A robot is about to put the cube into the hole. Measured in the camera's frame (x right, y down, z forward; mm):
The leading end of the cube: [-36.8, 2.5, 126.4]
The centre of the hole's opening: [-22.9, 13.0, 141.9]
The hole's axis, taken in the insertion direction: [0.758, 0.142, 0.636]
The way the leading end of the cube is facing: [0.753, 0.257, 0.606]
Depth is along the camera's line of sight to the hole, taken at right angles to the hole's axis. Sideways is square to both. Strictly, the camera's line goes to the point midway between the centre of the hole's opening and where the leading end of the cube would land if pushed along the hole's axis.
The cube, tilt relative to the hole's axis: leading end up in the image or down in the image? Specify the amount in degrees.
Down, 7 degrees
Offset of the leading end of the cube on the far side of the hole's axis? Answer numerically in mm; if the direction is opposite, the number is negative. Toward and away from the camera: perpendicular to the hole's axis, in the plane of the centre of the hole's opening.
-2.9
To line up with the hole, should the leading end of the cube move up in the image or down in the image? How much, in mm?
Down, 7.5 mm
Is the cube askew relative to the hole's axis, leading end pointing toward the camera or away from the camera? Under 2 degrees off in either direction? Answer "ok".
ok
